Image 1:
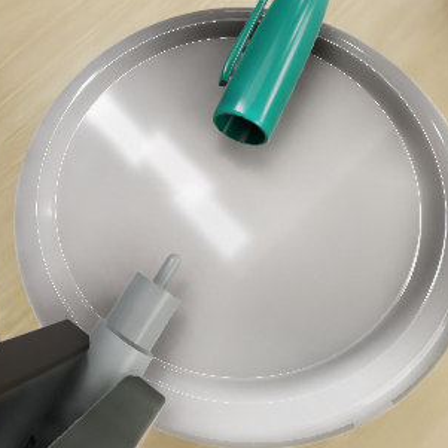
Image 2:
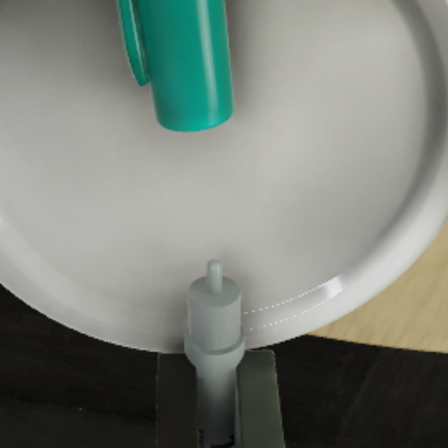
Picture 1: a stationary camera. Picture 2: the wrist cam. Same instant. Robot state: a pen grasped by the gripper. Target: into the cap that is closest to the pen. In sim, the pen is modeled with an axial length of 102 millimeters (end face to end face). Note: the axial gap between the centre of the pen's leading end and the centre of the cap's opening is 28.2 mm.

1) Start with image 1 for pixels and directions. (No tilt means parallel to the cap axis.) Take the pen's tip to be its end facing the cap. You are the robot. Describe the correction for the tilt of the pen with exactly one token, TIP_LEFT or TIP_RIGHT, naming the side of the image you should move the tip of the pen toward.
TIP_LEFT
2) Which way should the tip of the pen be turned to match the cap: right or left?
Left
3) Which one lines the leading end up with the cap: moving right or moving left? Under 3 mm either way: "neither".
neither
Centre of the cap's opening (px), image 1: (239, 129)
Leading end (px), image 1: (178, 254)
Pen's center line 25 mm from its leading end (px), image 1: (99, 379)
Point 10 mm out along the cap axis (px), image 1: (219, 171)
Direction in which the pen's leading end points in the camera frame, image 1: [0.55, -0.80, 0.23]
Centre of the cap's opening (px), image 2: (195, 114)
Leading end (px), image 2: (214, 260)
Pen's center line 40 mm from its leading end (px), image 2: (215, 424)
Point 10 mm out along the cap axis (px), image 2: (202, 170)
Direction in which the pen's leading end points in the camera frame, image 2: [-0.01, -0.87, -0.50]
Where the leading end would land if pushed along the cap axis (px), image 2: (194, 114)
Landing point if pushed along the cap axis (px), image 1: (238, 129)
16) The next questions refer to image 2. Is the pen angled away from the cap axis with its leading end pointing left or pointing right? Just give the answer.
Right
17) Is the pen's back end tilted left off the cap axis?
Yes
